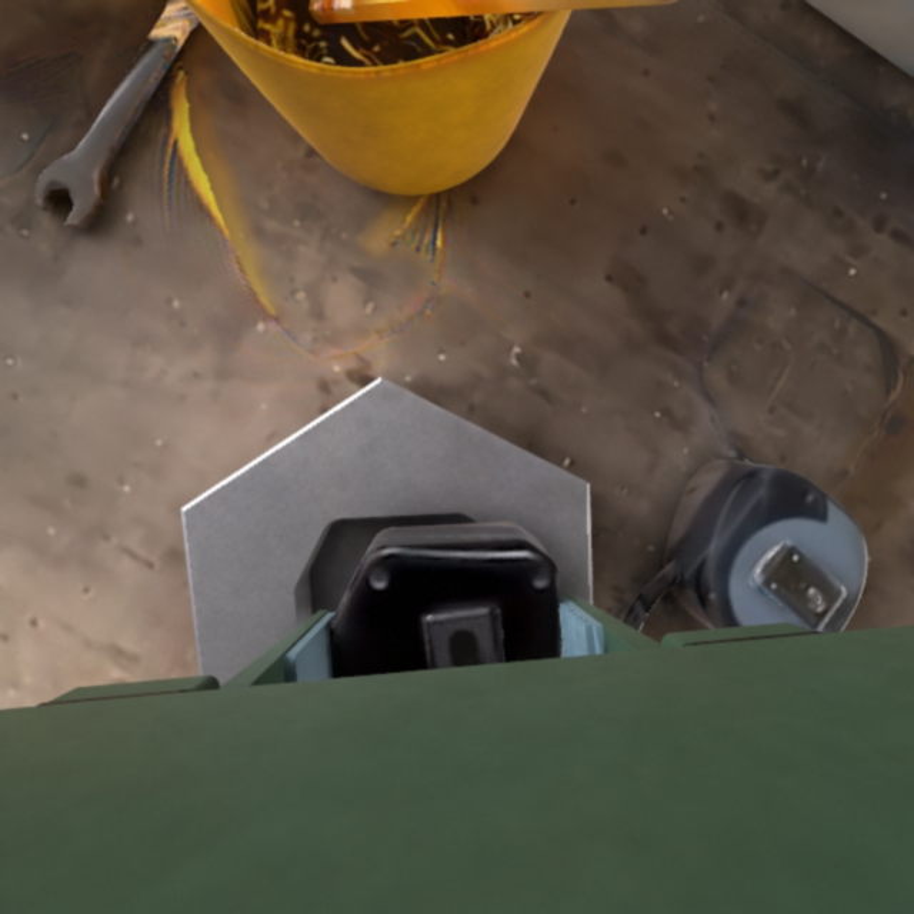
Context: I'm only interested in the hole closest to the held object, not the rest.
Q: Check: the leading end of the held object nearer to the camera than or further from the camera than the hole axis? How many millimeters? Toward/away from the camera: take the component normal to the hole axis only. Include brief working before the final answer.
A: Leading end at [446, 615], hole at [396, 609]
Gap along the axis ≈ 2.0 mm
Pushed straight in, it lands at [446, 613]
Its miss has a component of 1.7 px further from the camera
Scale that way ≈ 2.58 px/mm
Offset = 1.7 / 2.58 = 0.7 mm
=> further, 0.7 mm
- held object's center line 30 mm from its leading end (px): [448, 657]
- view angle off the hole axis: 24°
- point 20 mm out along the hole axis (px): [392, 635]
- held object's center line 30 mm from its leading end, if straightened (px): [448, 658]
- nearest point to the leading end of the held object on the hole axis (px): [396, 611]
